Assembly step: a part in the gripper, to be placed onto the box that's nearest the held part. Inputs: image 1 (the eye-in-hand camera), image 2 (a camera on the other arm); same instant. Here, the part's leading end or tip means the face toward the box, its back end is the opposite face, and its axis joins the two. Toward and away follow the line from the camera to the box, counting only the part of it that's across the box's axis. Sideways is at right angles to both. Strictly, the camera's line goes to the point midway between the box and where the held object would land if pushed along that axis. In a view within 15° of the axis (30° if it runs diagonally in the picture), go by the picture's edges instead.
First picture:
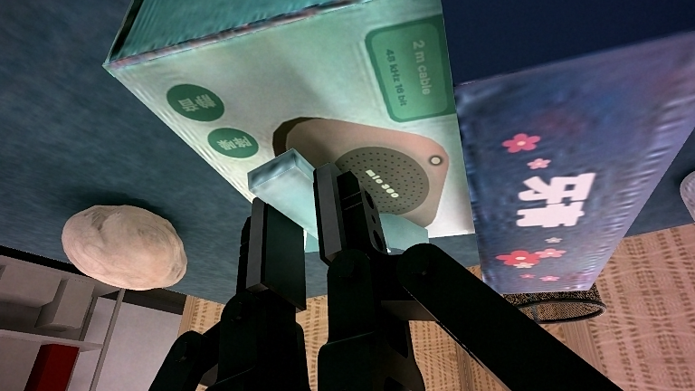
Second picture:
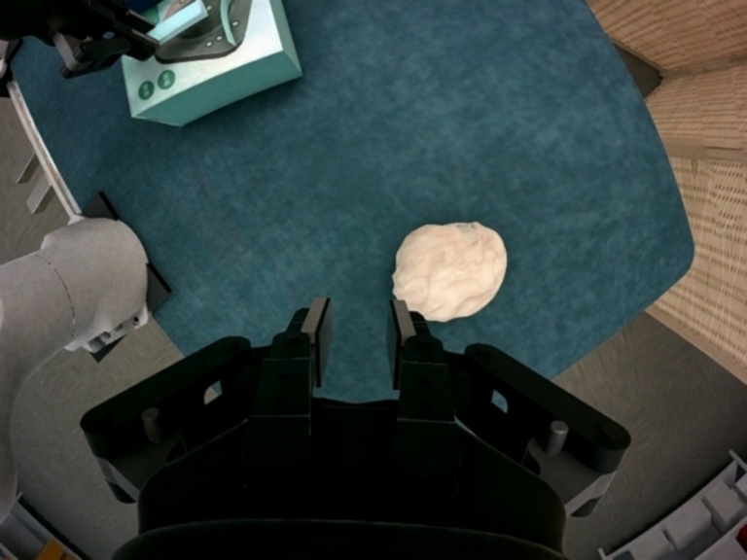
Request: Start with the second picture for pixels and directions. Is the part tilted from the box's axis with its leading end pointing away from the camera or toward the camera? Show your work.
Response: If it were straight, the part would be seen about 36° from end-on
It's seen about 48° from end-on
Its back end leans 48 - 36 = 12° away from the camera, so its leading end points toward the camera
Answer: toward
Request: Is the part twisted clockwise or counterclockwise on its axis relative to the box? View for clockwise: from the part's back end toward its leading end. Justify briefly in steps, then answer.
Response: Across its leading end, its midline runs from [132, 57] to [205, 9]
Matched to the box, that would run from [132, 52] to [206, 13]
So it's rolled about 9° counterclockwise
Answer: counterclockwise
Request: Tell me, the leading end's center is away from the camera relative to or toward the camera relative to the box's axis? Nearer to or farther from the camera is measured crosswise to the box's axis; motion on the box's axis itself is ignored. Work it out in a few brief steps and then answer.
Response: The second picture: leading end at [167, 33], box at [189, 33]
The first picture: leading end at [329, 211], box at [344, 174]
Let g be the gap along the axis, d the offset away from the second picture's camera, and s the offset downward in the second picture
s ≈ 10.3 mm
In the second picture it looks 17.2 mm out along the axis: 0.56 g + 0.83 d - 0.02 s = 17.2
In the first picture it looks 14.5 mm out along the axis: 0.85 g - 0.44 d - 0.3 s = 14.5
Solving: g = 23.4 mm, d = 5.2 mm
Answer: away
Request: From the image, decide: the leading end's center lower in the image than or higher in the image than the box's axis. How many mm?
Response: lower, 10.3 mm
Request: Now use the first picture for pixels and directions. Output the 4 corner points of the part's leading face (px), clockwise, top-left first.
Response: [244, 172], [293, 147], [387, 238], [352, 252]
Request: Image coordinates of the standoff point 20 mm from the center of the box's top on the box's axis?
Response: [343, 215]
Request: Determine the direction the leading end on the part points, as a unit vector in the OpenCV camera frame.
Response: [-0.18, -0.82, 0.55]
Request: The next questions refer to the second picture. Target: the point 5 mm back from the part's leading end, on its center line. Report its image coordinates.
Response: [164, 30]
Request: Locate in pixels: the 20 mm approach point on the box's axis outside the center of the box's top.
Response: [179, 26]
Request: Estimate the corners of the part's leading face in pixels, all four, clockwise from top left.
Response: [131, 50], [203, 2], [208, 15], [134, 64]
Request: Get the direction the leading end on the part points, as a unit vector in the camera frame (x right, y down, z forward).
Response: [0.06, -0.09, 0.99]
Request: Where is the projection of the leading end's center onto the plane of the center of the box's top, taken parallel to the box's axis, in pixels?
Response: [179, 39]
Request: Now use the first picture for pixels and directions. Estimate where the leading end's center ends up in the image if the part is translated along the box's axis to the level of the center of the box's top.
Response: [331, 160]
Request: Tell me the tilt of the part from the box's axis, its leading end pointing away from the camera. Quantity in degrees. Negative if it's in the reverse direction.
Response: 5
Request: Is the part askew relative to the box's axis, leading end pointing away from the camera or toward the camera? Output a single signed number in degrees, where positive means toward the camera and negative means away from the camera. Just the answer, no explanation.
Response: -5
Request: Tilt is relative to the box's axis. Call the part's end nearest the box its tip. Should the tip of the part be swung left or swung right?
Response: It should be swung right.
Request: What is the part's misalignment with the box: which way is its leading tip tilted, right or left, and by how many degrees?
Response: Left, 12 degrees
